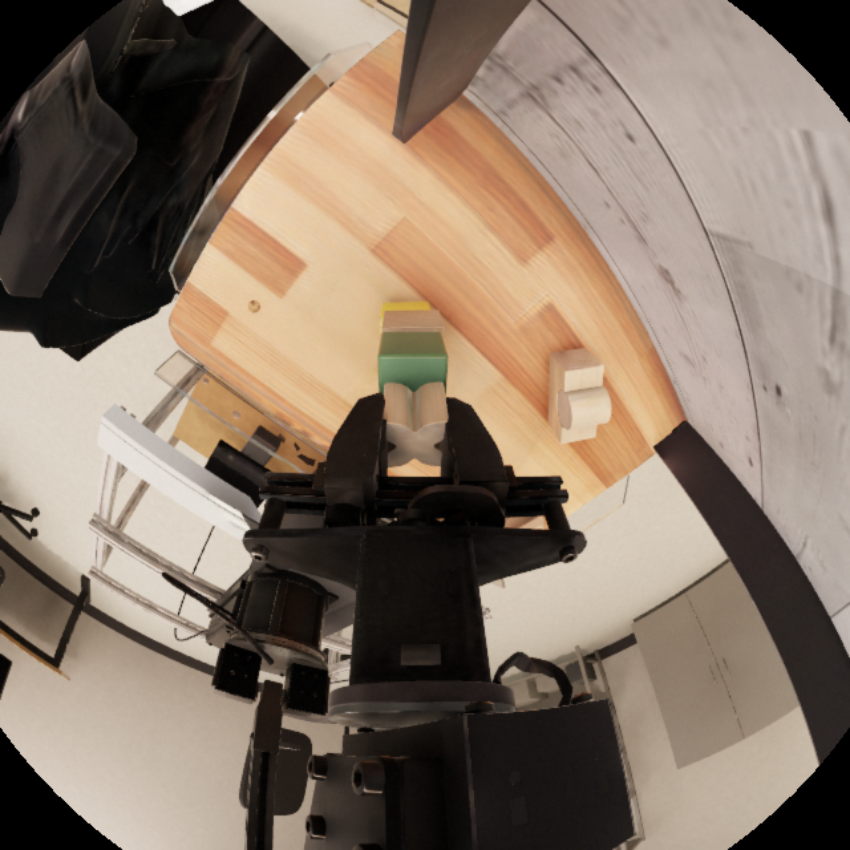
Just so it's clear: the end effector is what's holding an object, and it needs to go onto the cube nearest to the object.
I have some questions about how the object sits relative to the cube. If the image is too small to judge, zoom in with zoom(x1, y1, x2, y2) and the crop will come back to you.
zoom(300, 300, 470, 470)
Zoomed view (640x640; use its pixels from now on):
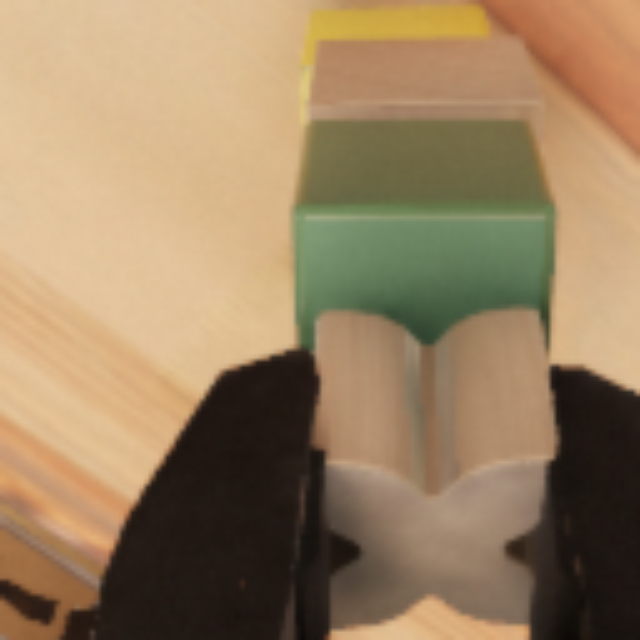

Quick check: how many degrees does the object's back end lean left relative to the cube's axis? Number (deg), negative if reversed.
1

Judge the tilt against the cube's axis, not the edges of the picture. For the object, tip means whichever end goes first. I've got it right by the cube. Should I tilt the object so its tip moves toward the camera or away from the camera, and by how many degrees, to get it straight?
Tip away from the camera, 8°

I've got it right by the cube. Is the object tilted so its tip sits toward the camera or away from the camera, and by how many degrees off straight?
Tip toward the camera, 8°

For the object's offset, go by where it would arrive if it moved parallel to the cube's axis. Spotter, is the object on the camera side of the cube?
No

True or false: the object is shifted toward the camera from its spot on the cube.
False

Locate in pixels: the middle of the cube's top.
(424, 326)

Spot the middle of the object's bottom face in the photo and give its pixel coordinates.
(426, 393)

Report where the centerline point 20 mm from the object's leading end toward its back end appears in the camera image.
(430, 519)

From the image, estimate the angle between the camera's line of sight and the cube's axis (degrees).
29 degrees

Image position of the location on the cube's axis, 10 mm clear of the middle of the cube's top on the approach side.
(426, 372)

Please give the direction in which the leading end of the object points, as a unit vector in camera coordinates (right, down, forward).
[-0.04, -0.68, 0.73]

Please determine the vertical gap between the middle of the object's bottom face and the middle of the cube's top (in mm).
2 mm

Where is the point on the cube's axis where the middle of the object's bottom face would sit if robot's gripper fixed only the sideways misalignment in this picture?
(424, 337)

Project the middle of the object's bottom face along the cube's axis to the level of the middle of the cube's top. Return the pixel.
(426, 381)

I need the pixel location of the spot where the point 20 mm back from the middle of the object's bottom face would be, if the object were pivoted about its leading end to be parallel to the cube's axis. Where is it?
(432, 499)
